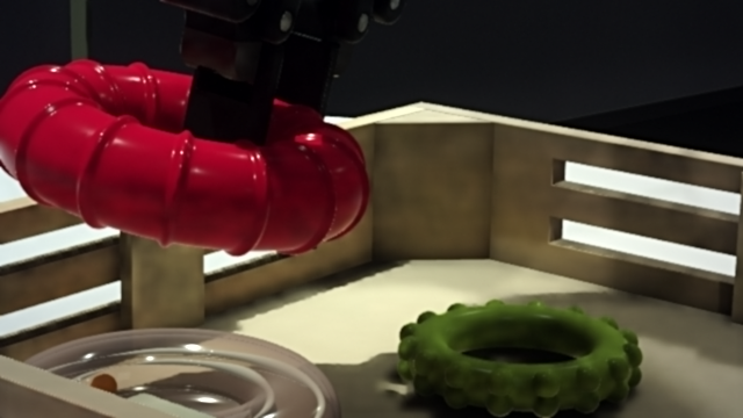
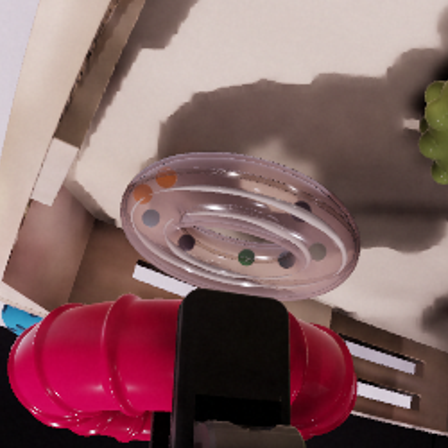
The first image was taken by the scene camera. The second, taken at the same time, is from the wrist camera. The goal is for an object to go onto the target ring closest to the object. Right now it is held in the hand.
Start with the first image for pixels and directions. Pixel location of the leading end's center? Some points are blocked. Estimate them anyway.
(172, 205)
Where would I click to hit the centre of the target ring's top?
(164, 372)
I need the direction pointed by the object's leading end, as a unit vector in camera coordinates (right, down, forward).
[-0.22, 0.94, 0.25]
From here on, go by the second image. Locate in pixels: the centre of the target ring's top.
(231, 265)
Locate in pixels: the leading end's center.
(185, 339)
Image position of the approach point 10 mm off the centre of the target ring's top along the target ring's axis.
(225, 292)
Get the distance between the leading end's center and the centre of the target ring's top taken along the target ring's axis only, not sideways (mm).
34.6 mm
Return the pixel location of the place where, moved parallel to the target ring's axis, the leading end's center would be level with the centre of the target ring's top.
(213, 230)
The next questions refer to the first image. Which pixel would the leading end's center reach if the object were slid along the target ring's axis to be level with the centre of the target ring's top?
(173, 337)
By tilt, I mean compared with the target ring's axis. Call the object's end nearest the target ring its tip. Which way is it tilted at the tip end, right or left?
left
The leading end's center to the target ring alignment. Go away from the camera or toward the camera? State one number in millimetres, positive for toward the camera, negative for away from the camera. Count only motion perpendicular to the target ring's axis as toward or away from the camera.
+26.0
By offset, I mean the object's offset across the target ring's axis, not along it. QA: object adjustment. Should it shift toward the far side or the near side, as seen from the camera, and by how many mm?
Near side, 26.0 mm
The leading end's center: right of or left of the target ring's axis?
right
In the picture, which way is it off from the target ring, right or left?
right
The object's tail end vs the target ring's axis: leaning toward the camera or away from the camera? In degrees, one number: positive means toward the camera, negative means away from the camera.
+1
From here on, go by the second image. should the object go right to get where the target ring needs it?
yes
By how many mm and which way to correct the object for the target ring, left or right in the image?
8.5 mm right
